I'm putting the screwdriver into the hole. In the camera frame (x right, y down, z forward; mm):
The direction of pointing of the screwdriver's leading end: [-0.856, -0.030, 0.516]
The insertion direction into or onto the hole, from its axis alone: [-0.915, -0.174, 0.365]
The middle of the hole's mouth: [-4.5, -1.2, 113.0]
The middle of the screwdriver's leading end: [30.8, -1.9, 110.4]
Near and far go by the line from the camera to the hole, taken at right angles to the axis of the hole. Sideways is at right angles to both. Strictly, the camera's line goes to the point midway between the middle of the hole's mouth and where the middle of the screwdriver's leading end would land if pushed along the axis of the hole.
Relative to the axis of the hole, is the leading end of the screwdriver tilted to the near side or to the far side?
far side
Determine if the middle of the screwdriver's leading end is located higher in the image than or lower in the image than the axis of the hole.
higher
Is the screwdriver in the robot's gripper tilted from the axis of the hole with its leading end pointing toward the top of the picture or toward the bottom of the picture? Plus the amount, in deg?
8° down
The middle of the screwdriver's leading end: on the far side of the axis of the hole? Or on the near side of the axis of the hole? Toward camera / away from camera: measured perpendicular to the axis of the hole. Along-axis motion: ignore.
far side
